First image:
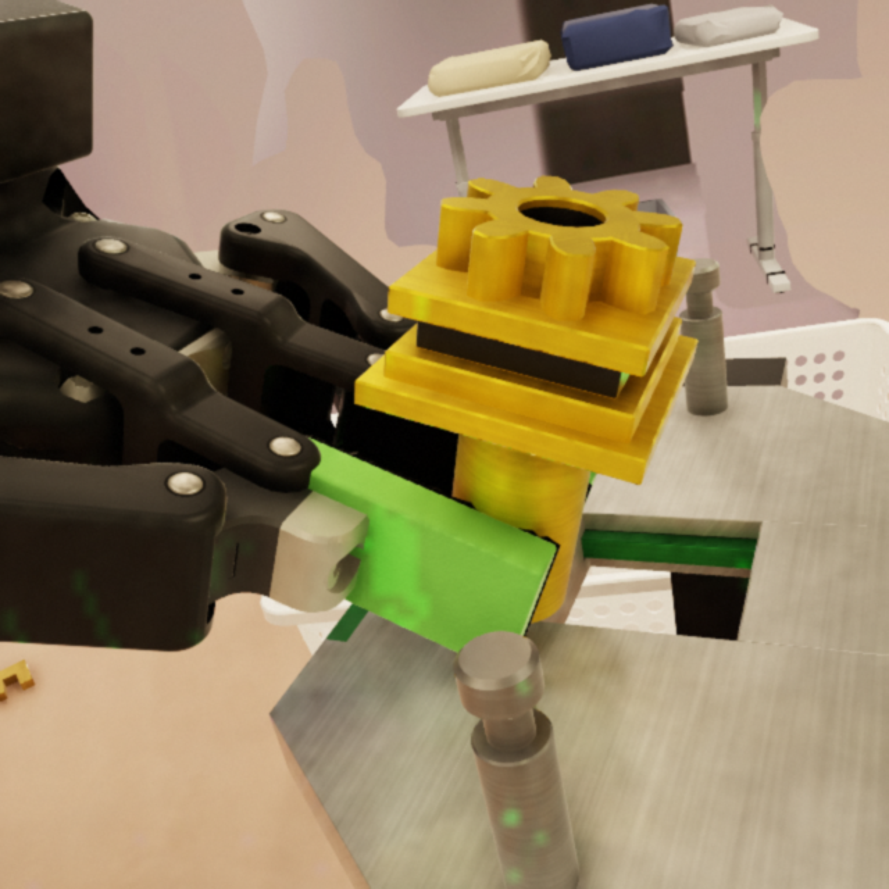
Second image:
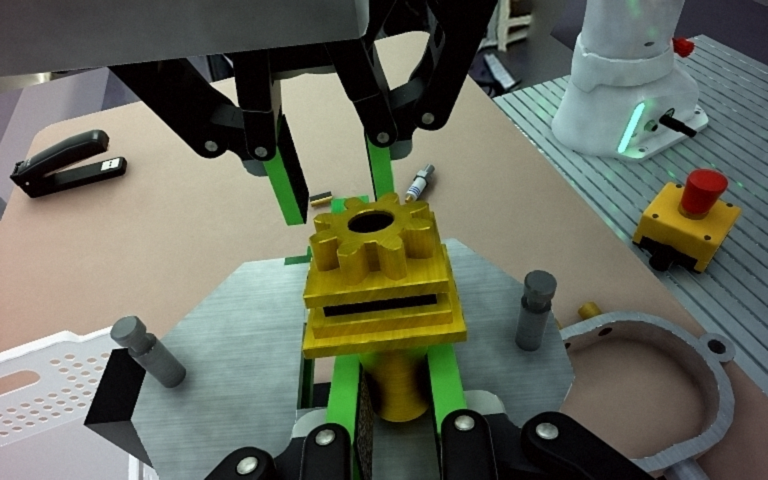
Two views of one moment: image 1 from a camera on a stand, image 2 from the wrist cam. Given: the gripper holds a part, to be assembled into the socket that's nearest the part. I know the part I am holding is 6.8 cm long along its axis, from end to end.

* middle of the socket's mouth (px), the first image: [650, 568]
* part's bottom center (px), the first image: [504, 583]
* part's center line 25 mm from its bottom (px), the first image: [522, 466]
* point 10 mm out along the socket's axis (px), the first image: [645, 524]
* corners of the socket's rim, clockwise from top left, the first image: [582, 513], [761, 521], [736, 639], [530, 619]
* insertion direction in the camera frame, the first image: [0.19, 0.88, 0.43]
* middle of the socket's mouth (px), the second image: [347, 358]
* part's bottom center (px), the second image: [401, 394]
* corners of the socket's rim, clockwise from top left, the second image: [304, 322], [391, 313], [396, 399], [297, 409]
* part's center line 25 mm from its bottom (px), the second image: [391, 340]
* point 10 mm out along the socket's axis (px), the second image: [342, 345]
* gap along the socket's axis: 9.4 mm
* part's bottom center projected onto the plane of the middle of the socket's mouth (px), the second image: [403, 406]
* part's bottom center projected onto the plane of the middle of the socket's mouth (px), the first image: [512, 625]
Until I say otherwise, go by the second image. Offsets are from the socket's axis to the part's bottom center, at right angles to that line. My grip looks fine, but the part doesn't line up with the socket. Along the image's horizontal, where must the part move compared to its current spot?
To the left of it.
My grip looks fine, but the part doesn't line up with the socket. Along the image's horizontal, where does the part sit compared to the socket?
To the right of it.
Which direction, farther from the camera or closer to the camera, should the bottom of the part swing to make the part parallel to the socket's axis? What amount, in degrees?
16° farther
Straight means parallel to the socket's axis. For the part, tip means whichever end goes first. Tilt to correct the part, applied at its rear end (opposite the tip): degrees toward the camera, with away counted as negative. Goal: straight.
16°
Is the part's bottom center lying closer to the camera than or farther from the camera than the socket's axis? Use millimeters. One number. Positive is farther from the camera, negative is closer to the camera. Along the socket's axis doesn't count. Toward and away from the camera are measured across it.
-25.2
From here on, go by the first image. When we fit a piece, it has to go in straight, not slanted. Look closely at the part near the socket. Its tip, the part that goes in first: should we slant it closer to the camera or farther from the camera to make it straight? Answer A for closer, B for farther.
A
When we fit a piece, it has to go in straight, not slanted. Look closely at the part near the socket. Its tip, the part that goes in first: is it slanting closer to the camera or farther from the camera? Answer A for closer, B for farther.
B
